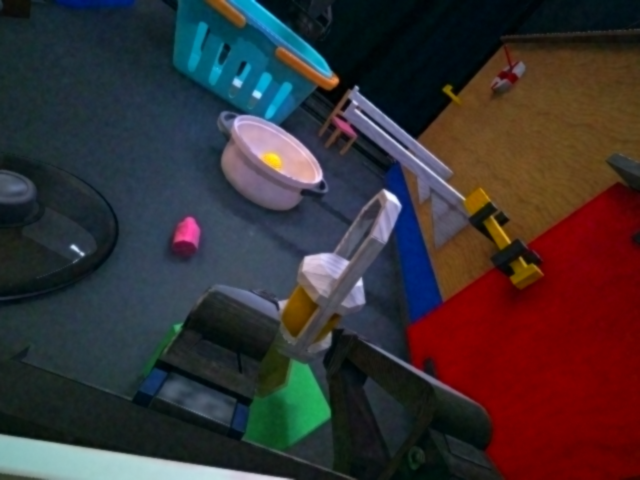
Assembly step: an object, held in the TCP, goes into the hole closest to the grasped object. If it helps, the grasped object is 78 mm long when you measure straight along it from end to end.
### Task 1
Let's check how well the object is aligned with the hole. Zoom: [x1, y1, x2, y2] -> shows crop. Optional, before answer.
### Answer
[200, 110, 520, 430]
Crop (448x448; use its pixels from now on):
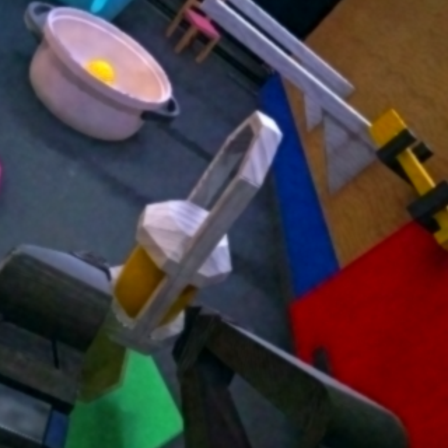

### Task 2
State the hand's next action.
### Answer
Swing the object's tail end 9.8° down in the image and 4.9° closer to the camera, pivoting on its leading end. Shift the object 4.6 mm up in the image. Then push it straight in.
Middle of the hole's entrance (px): (83, 343)
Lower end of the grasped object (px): (134, 314)
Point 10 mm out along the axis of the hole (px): (96, 331)
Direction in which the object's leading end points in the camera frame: [-0.49, 0.78, 0.40]

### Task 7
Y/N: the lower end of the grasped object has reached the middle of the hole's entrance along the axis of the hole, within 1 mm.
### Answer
No
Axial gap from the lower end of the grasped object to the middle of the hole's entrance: 29.9 mm
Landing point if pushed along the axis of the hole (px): (91, 352)
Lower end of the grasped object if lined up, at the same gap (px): (124, 303)
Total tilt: 11.0°
